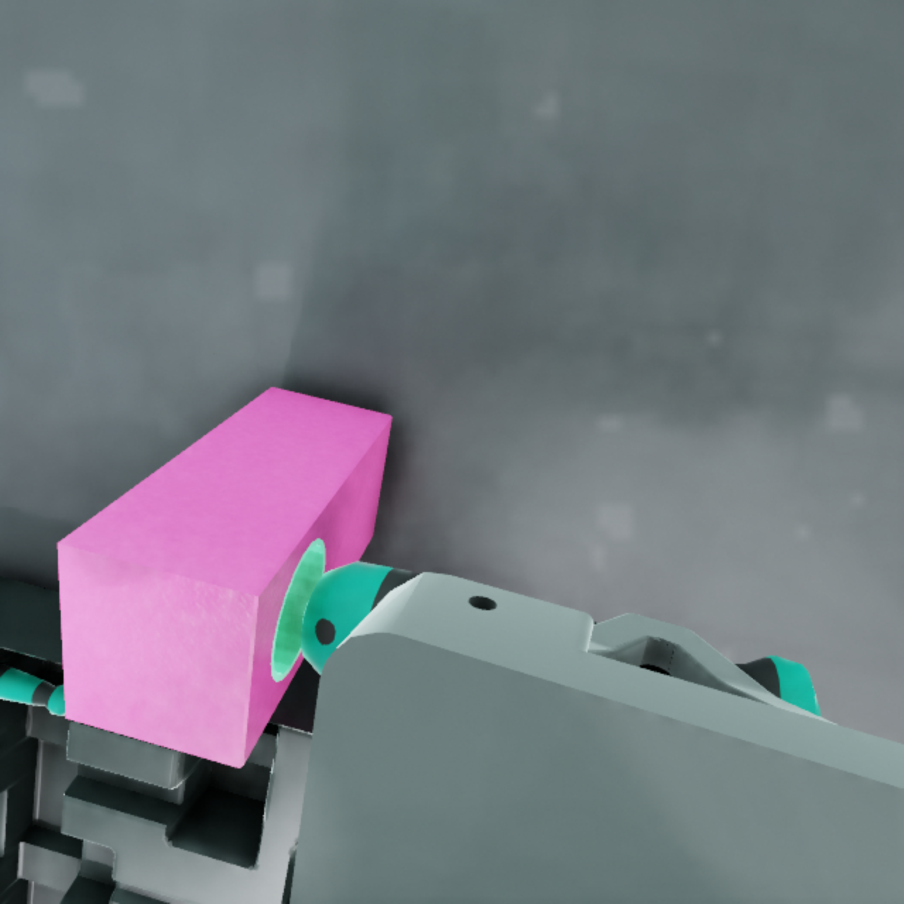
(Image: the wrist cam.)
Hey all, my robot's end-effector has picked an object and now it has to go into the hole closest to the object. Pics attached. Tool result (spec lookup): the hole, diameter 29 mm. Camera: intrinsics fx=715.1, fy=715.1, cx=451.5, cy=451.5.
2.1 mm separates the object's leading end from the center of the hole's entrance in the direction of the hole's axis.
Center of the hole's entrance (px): [300, 608]
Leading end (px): [311, 612]
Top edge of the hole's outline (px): [319, 545]
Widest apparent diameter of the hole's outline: 135 px
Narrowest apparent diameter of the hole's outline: 30 px
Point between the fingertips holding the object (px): [644, 677]
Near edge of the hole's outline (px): [284, 604]
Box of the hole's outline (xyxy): [273, 545, 323, 674]
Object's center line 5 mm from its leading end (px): [332, 617]
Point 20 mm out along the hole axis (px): [386, 631]
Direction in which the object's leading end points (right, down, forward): [-0.97, -0.19, 0.18]
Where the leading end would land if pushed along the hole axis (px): [302, 609]
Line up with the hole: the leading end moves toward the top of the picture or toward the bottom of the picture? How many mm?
0 mm
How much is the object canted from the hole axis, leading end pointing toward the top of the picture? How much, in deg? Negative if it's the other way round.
-1
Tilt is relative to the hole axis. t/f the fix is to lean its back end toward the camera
false
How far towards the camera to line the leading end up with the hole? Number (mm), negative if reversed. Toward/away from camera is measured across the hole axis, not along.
3
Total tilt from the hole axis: 6°
